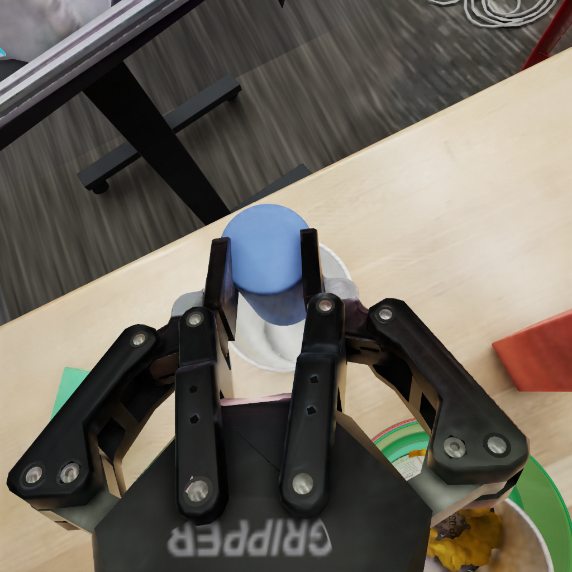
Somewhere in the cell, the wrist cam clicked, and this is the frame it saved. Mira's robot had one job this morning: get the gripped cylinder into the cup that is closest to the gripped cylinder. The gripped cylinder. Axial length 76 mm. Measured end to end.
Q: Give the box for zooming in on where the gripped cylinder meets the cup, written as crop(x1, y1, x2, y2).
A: crop(130, 160, 400, 430)
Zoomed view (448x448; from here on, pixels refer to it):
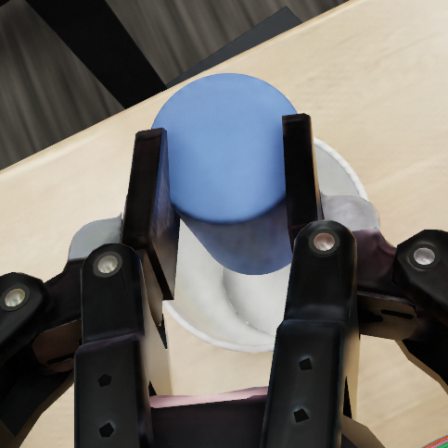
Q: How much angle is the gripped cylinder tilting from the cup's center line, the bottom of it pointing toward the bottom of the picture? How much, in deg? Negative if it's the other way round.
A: +1.1
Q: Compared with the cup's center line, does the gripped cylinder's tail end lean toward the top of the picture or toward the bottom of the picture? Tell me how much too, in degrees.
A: 1.1° up
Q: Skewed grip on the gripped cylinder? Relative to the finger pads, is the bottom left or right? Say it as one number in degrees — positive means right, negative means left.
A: -1.1
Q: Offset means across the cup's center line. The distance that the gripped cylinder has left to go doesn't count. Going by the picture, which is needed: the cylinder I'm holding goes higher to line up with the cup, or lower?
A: lower
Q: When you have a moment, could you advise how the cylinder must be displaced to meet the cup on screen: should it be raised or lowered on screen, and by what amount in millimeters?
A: Lowered, 4.1 mm
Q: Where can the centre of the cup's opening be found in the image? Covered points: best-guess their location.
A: [256, 234]
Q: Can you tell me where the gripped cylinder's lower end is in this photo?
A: [255, 218]
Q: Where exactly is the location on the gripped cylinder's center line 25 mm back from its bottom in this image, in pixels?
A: [247, 199]
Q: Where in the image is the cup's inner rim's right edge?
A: [367, 231]
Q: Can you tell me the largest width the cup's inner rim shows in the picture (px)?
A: 221
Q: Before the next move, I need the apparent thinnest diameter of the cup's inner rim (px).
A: 211
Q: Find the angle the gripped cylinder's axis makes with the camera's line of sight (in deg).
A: 14.4
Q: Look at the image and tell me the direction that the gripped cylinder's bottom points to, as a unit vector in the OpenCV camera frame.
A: [0.09, 0.24, 0.97]
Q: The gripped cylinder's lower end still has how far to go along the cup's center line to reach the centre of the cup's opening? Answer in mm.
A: Unclear from nearly end-on: roughly 0 to 12 mm. A side view would help.
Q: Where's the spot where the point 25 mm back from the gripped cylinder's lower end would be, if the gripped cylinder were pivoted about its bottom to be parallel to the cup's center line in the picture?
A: [243, 201]
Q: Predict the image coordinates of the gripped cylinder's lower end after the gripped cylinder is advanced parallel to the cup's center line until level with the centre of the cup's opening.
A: [259, 223]
